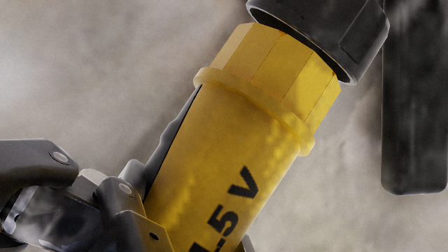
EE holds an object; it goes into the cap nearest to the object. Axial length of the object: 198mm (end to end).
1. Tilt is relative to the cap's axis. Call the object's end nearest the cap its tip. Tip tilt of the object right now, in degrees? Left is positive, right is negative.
+3°

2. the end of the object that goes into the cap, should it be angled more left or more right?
right

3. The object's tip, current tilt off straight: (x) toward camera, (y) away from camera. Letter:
y

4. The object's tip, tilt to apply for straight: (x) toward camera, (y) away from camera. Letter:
x

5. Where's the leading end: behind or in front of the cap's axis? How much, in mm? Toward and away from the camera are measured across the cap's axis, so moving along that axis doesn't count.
Unclear from this view: somewhere between 6 mm in front and 6 mm behind. A closer look or another angle would help.
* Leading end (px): (286, 62)
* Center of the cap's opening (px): (299, 46)
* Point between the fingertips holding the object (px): (175, 216)
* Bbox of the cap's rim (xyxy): [249, 7, 350, 82]
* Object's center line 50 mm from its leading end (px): (213, 173)
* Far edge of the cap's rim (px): (294, 52)
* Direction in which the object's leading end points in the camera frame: [0.55, -0.82, 0.19]
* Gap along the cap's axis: 8 mm
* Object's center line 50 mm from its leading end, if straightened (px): (208, 167)
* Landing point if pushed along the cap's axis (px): (299, 44)
